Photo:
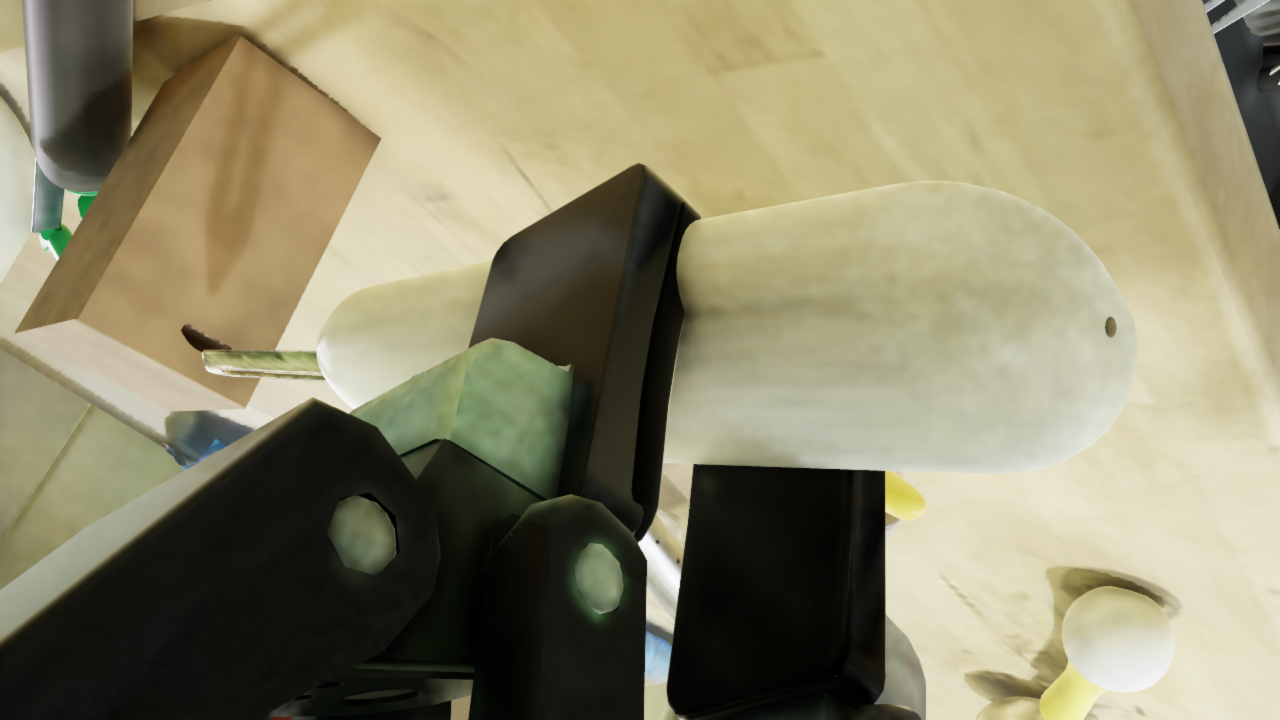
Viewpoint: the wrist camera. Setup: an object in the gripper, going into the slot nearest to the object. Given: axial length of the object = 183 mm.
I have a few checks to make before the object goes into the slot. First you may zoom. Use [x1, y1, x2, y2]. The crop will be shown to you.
[130, 270, 320, 460]
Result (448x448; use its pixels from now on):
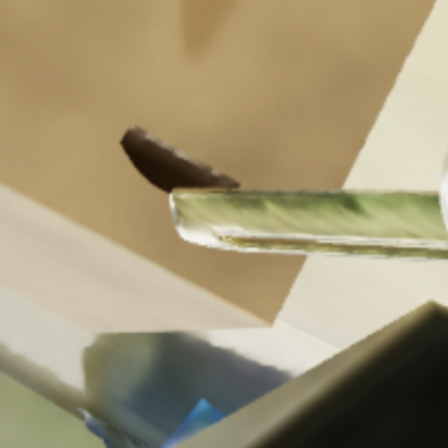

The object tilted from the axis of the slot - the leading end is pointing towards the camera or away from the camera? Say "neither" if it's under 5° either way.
neither

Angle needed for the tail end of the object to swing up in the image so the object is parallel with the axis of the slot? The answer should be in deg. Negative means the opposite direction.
1

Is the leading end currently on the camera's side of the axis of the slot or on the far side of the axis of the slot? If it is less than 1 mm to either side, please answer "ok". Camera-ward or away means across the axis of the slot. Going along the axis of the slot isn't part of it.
camera's side

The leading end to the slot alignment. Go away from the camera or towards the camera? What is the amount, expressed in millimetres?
away, 3.0 mm

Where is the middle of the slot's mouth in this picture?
(176, 172)

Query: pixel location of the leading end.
(187, 235)

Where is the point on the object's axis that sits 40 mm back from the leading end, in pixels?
(398, 221)

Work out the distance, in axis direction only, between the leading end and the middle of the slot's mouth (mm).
8.4 mm

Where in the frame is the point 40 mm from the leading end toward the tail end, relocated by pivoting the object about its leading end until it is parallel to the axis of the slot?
(401, 214)

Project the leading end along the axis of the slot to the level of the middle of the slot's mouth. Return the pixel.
(149, 239)

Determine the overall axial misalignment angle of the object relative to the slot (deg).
1°
